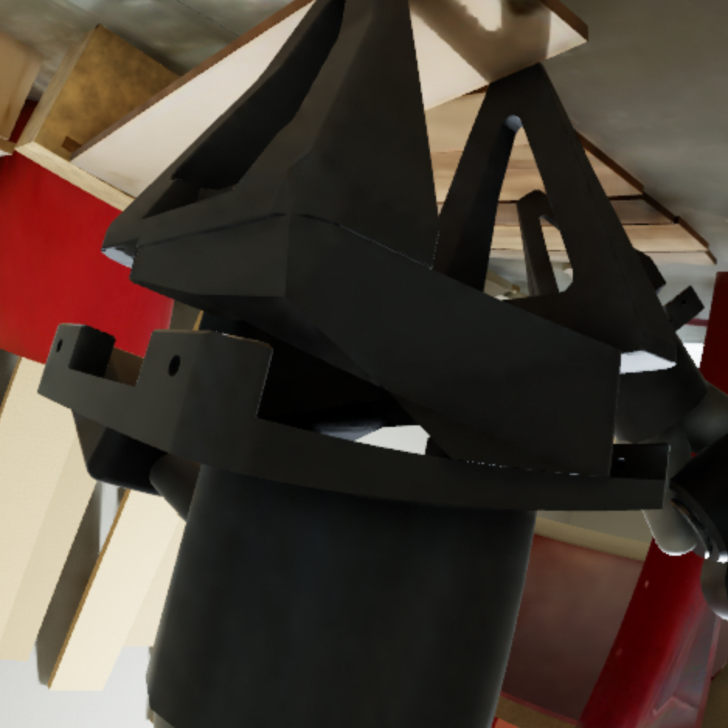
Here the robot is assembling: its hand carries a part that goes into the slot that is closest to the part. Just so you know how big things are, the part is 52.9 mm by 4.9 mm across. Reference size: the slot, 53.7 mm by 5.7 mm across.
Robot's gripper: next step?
Tilt the part's tail end 9.7 degrees toward the bottom of the picture and 3.9 degrees to the near side, pivoting on its leading end. Move the part 7 mm toward the top of the picture and 3 mm to the near side. Then guide it straight in.
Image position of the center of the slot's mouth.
(112, 170)
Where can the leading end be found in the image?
(119, 184)
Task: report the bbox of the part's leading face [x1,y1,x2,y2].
[67, 153, 168, 212]
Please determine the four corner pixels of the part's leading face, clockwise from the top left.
(71, 153), (168, 203), (165, 212), (67, 162)
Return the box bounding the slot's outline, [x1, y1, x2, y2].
[60, 135, 162, 202]
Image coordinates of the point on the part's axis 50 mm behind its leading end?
(164, 160)
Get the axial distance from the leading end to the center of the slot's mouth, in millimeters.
0 mm
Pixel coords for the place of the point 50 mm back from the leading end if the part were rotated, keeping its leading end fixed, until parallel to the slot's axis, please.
(159, 182)
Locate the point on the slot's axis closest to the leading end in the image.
(112, 170)
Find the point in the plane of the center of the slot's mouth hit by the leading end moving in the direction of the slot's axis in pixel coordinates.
(119, 184)
